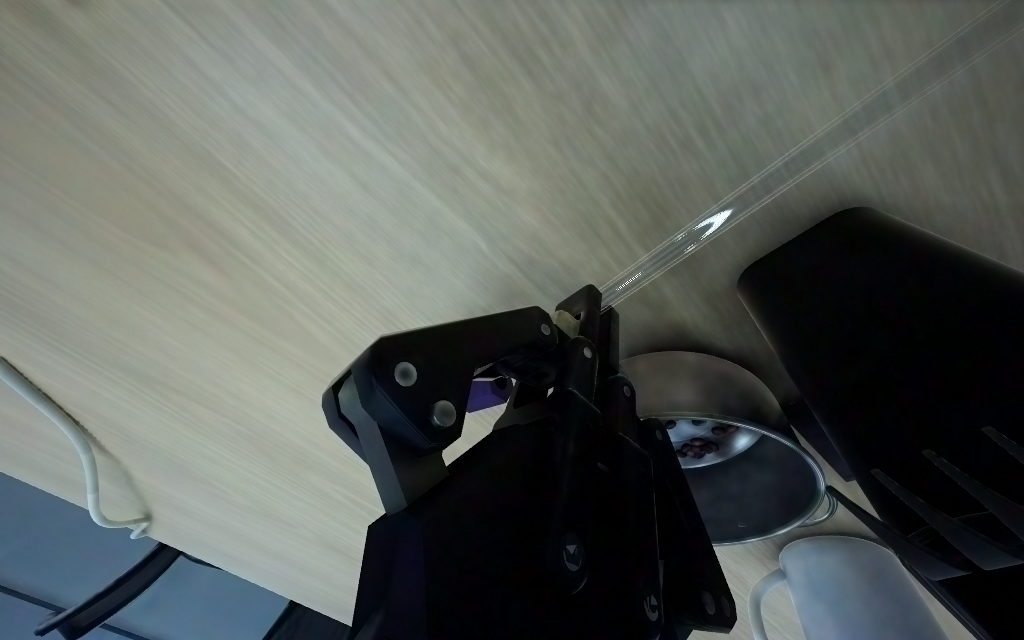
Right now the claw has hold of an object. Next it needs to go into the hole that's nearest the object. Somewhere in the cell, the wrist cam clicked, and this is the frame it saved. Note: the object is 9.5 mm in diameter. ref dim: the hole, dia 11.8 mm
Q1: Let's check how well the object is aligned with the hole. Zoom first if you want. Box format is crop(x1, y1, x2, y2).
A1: crop(450, 310, 550, 410)
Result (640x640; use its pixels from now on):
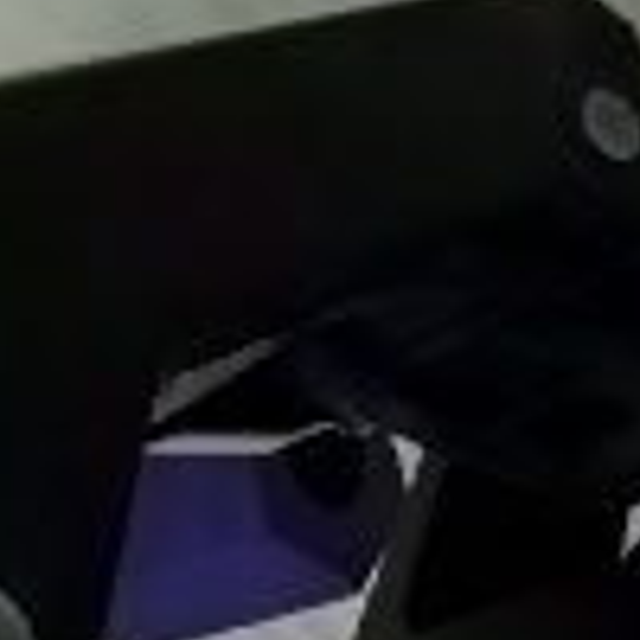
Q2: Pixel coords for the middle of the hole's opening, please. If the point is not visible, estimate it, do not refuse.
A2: [322, 438]
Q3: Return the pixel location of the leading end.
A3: [334, 384]
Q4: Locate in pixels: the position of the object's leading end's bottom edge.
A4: [362, 436]
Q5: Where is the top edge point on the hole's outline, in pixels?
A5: [300, 368]
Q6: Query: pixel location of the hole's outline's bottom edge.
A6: [344, 510]
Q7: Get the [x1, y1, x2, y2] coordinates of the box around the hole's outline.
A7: [278, 367, 364, 511]
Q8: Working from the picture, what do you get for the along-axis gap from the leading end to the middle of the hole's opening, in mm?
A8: 2.0 mm
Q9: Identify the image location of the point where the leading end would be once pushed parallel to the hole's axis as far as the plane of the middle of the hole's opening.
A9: [315, 390]
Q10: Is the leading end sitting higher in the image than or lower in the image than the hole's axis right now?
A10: Higher
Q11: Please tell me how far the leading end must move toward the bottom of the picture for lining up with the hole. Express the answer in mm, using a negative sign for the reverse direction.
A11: 3.9
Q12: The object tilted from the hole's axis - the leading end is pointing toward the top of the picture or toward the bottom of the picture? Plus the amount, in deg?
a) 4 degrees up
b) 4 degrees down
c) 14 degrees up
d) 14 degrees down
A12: d
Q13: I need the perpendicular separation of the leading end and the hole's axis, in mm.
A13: 4.0 mm
